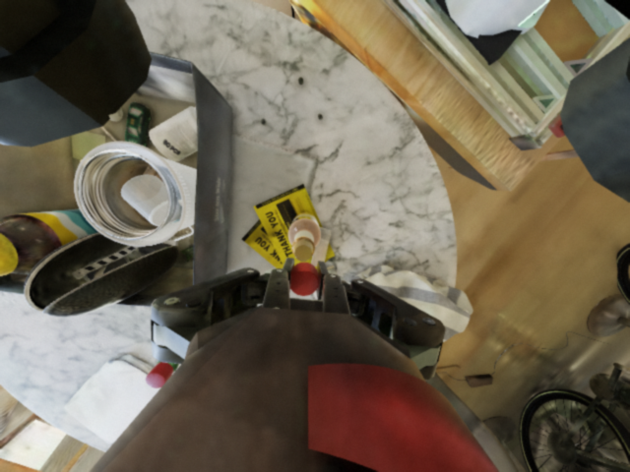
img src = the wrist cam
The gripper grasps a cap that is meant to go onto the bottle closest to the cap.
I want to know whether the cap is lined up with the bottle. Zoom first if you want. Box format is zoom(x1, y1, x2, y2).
zoom(250, 200, 350, 300)
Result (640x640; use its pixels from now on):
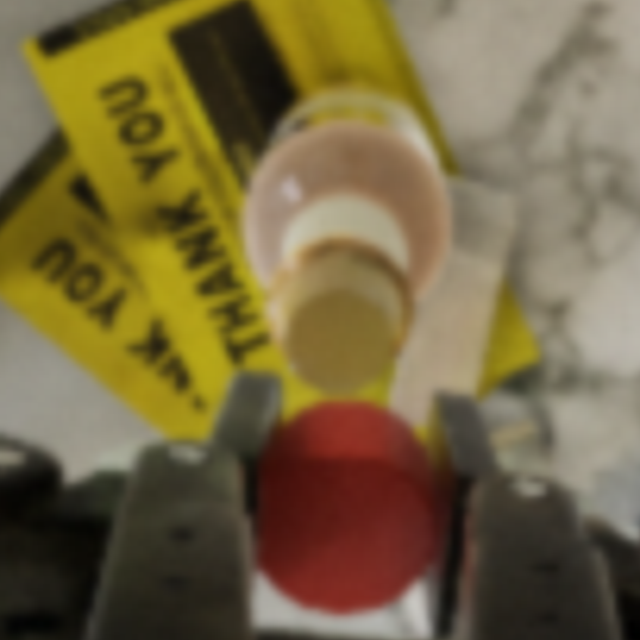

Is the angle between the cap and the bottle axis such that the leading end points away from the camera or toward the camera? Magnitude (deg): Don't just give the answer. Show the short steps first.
If it were straight, the cap would be seen about 24° from end-on
It's seen about 32° from end-on
Its back end leans 32 - 24 = 8° away from the camera, so its leading end points toward the camera
So: toward, 8 deg

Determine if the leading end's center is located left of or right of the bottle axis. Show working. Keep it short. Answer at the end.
Leading end at (345, 475), bottle at (338, 343)
Gap along the axis ≈ 35.4 mm
Pushed straight on, it lands at (348, 384)
Its miss has a component of 11.7 px right
Scale that way ≈ 6.09 px/mm
Offset = 11.7 / 6.09 = 1.9 mm
So: right

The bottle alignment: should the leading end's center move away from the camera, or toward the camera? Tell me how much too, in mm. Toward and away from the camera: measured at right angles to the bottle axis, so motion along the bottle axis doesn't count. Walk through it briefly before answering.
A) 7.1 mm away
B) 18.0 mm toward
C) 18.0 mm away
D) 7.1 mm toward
Leading end at (345, 475), bottle at (338, 343)
Gap along the axis ≈ 35.4 mm
Pushed straight on, it lands at (348, 384)
Its miss has a component of 40.8 px away from the camera
Scale that way ≈ 5.78 px/mm
Offset = 40.8 / 5.78 = 7.1 mm
So: D

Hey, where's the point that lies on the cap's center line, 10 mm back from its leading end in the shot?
(344, 517)

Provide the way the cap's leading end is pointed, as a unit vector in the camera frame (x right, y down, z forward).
[-0.03, -0.35, 0.93]

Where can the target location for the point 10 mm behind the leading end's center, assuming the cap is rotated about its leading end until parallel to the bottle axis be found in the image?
(344, 507)
